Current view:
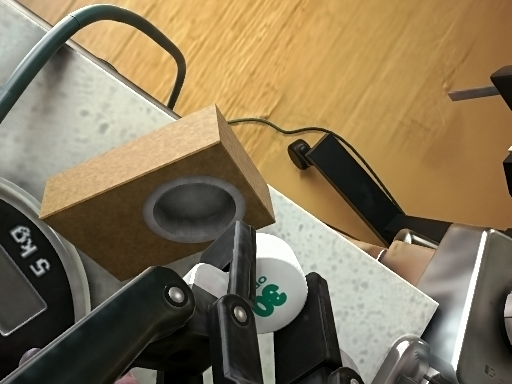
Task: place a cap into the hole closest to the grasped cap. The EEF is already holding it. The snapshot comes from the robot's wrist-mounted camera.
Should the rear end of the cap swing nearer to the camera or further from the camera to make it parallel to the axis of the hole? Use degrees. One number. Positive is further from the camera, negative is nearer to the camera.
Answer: 25.5
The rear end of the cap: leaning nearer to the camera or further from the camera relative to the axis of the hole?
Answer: Nearer
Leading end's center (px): (255, 272)
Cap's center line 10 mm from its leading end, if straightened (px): (259, 296)
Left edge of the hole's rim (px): (153, 216)
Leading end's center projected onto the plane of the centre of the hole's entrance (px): (243, 202)
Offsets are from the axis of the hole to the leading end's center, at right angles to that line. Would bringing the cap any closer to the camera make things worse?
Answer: Yes
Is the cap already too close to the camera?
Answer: Yes
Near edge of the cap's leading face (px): (250, 233)
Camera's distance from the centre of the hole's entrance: 19.7 cm
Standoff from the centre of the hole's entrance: 32.9 mm
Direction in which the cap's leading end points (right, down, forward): [-0.17, -0.36, 0.92]
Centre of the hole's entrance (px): (195, 211)
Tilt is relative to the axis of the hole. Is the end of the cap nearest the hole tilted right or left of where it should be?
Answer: left
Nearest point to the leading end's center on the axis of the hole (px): (199, 282)
